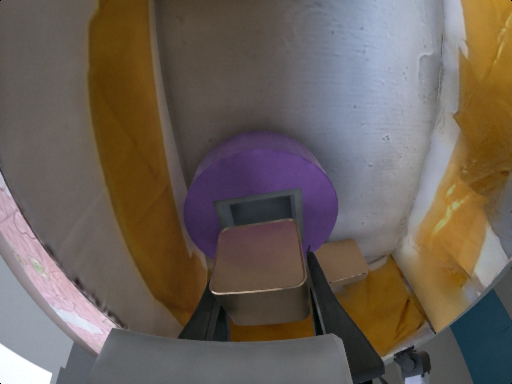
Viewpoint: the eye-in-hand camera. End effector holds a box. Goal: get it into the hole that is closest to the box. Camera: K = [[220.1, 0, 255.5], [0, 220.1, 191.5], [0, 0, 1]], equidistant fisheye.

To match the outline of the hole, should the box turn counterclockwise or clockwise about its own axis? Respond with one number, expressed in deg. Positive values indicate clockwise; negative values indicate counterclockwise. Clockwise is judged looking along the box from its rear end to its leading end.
3

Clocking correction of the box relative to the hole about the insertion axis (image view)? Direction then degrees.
CW 3 deg

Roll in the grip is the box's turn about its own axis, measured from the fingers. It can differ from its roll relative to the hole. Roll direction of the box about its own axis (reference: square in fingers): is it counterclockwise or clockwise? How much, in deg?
counterclockwise, 4°

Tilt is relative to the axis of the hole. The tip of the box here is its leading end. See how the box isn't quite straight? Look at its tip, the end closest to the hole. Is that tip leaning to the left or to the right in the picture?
Right

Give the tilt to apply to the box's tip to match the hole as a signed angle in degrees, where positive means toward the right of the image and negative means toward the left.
-4°

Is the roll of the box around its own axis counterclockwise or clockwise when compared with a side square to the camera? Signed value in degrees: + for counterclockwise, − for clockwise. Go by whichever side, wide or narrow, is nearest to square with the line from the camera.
11

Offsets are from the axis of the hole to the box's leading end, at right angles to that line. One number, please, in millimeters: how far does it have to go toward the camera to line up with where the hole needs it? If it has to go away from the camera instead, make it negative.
+4.0 mm

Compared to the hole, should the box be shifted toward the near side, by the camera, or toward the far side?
Toward the near side, 4.0 mm.

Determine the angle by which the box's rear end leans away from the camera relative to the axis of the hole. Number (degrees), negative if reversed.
1
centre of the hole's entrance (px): (262, 224)
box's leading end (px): (263, 244)
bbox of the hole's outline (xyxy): [220, 194, 297, 248]
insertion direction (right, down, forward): [-0.04, -0.54, 0.84]
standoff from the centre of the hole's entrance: 0.0153 m
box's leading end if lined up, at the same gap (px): (263, 240)
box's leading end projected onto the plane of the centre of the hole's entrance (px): (262, 228)
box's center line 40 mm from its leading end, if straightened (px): (268, 299)
